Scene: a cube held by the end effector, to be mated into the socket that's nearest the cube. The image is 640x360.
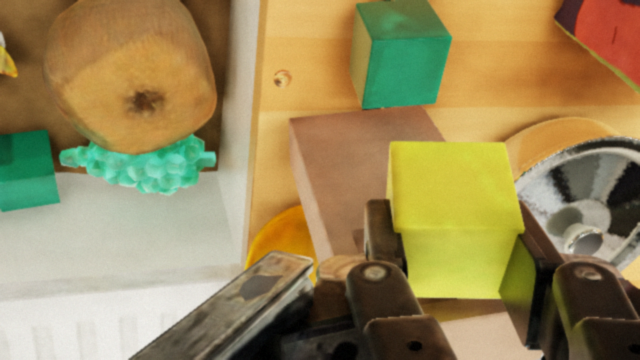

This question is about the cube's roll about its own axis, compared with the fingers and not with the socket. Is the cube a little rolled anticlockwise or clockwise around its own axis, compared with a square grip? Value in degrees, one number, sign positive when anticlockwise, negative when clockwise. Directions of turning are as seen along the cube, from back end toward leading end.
-1

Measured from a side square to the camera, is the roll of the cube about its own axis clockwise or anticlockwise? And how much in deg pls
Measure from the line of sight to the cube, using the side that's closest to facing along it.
anticlockwise, 13°

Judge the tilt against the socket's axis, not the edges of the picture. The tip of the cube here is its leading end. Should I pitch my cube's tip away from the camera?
No.

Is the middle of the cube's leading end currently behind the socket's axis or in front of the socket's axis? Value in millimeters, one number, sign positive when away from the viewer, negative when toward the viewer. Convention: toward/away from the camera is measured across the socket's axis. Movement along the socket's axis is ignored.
-5

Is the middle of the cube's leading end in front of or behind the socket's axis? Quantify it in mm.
in front, 5 mm

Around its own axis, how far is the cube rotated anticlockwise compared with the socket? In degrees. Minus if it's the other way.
-14

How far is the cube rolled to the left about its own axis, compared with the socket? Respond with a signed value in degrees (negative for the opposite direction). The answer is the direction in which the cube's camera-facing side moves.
14
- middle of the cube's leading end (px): (439,254)
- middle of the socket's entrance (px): (420,259)
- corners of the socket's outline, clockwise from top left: (350,230), (455,215), (500,292), (379,311)
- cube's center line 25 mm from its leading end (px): (451,194)
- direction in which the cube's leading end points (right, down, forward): [0.03, 0.68, 0.73]
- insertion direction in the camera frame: [0.00, 0.81, 0.59]
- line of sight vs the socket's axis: 47°
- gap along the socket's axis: 8 mm
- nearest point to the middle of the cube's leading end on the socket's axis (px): (423,239)
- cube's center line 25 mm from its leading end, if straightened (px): (450,181)
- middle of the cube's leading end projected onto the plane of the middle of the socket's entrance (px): (436,274)
